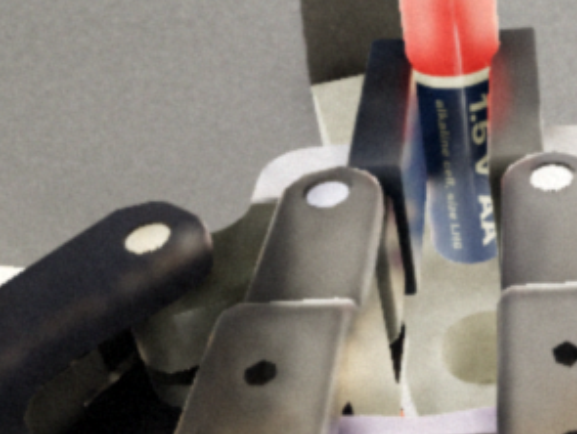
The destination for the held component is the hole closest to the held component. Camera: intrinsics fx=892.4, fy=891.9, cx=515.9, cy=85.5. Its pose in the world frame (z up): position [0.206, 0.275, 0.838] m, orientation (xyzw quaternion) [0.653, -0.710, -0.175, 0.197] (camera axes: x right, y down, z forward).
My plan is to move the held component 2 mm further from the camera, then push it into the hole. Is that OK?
Yes. It's already straight, so go ahead.

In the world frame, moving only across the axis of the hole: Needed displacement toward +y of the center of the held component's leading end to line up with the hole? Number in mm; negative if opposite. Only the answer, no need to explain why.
0

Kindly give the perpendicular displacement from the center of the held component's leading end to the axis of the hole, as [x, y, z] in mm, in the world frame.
[0.0, -0.5, -2.0]

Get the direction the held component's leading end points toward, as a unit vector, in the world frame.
[-1.00, 0.01, 0.02]

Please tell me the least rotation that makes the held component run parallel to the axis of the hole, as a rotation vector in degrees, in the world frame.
[0, -1, 0]

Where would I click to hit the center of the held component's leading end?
[473, 239]

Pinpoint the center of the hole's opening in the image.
[487, 346]

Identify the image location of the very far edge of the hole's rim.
[483, 311]

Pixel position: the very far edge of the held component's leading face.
[470, 214]

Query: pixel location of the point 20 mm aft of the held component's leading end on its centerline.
[462, 141]

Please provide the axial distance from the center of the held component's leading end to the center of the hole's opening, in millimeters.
28

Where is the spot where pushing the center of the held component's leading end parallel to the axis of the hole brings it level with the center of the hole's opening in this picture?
[485, 354]

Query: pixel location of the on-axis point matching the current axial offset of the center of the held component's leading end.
[475, 232]

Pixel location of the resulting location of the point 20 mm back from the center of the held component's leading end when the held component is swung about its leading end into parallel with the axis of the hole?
[463, 143]
